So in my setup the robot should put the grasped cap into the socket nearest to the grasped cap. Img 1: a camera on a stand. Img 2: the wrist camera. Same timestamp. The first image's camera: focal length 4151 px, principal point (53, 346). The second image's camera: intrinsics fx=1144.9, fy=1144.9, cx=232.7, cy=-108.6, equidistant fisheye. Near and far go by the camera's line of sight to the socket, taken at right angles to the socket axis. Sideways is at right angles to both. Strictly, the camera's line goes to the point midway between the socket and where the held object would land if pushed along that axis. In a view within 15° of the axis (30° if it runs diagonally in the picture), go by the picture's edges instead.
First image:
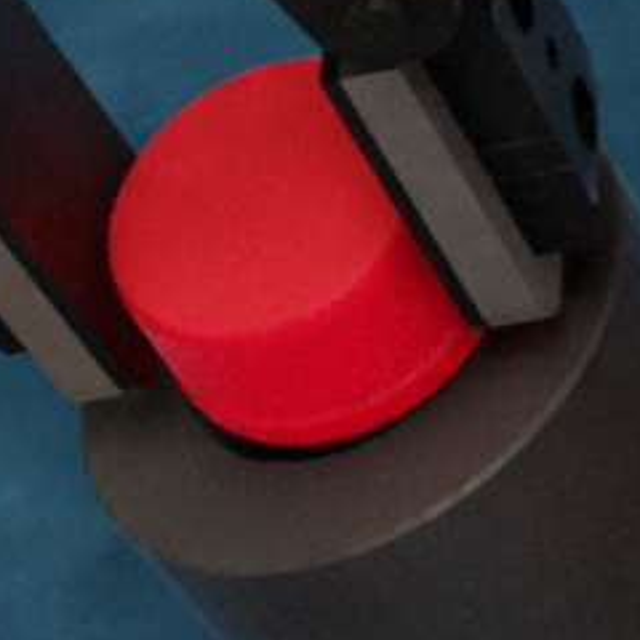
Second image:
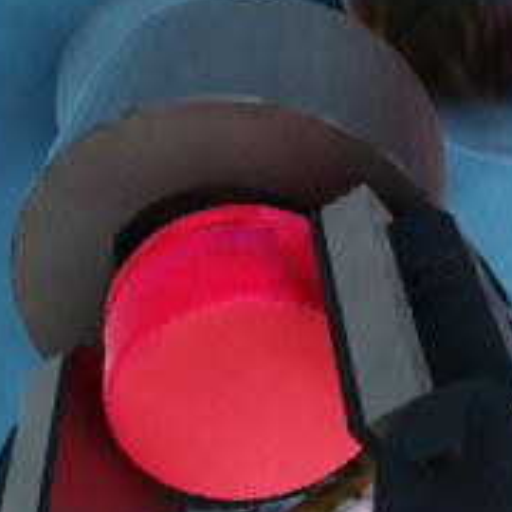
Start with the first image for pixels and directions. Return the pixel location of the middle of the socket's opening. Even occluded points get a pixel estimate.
(342, 316)
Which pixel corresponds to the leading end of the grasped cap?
(337, 297)
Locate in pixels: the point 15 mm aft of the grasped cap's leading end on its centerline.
(272, 200)
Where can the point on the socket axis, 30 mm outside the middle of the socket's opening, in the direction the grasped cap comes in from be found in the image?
(175, 102)
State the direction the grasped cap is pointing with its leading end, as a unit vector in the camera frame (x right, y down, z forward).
[0.42, 0.54, 0.73]
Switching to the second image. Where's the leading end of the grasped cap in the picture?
(241, 316)
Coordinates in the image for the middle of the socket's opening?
(230, 300)
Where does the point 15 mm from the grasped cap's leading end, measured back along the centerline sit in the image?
(248, 400)
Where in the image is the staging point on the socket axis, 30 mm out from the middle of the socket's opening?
(198, 473)
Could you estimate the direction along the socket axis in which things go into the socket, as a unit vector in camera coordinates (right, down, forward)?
[0.10, -0.26, 0.96]
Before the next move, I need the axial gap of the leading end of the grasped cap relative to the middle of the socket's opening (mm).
3.2 mm
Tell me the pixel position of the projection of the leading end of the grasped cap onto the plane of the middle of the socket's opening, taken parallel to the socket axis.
(243, 300)
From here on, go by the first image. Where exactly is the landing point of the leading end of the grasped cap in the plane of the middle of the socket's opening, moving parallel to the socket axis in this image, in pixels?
(354, 320)
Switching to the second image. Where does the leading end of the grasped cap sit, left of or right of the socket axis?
Right
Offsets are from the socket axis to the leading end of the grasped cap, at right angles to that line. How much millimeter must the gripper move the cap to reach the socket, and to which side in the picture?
1.5 mm to the left
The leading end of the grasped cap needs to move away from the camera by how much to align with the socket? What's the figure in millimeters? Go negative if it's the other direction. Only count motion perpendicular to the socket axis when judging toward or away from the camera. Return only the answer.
0.3
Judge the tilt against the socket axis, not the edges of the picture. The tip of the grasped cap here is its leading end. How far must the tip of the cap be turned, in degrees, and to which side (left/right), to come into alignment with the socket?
8.7 degrees, right
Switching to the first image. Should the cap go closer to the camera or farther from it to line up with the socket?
Farther
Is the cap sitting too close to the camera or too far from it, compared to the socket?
Too close
